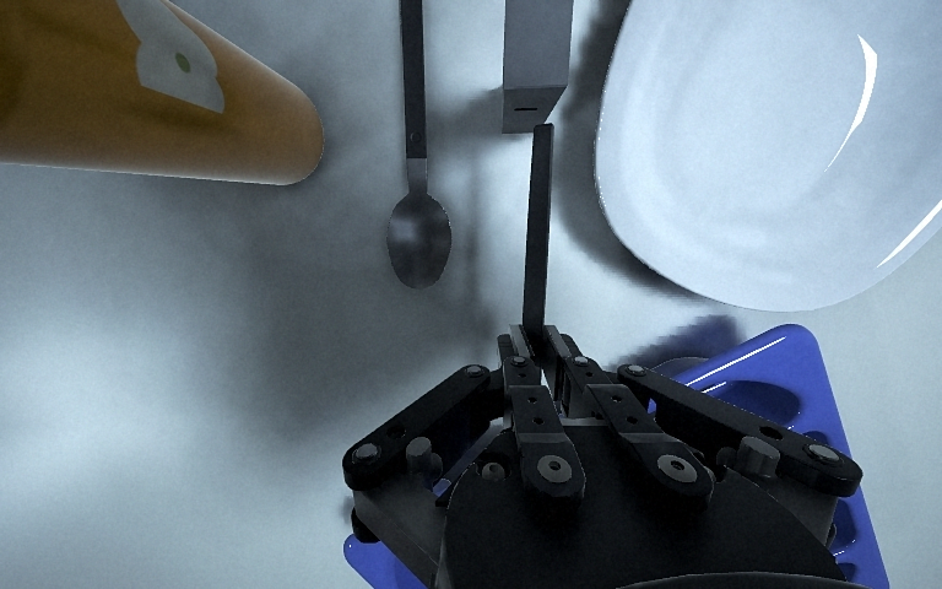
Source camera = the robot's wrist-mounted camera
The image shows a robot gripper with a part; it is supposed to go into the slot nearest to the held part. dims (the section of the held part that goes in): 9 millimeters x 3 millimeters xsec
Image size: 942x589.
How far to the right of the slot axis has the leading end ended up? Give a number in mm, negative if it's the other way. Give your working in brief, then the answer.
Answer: Leading end at (544, 123), slot at (526, 109)
Gap along the axis ≈ 6.7 mm
Pushed straight in, it lands at (545, 106)
Its miss has a component of 18.8 px to the right
Scale that way ≈ 2.37 px/mm
Offset = 18.8 / 2.37 = 7.9 mm
Answer: +7.9
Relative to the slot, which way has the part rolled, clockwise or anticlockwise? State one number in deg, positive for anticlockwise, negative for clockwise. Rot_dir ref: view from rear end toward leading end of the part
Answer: +28
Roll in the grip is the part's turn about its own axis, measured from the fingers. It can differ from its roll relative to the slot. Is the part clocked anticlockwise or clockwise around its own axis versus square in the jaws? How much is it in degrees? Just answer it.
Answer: anticlockwise, 32°
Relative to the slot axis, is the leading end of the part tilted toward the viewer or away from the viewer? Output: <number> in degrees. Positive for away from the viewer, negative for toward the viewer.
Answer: +1
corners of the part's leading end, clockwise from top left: (533, 124), (552, 121), (554, 123), (536, 125)
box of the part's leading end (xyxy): [533, 121, 554, 125]
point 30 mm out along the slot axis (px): (523, 182)
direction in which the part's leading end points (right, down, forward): [0.00, -0.96, -0.28]
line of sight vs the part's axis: 78°
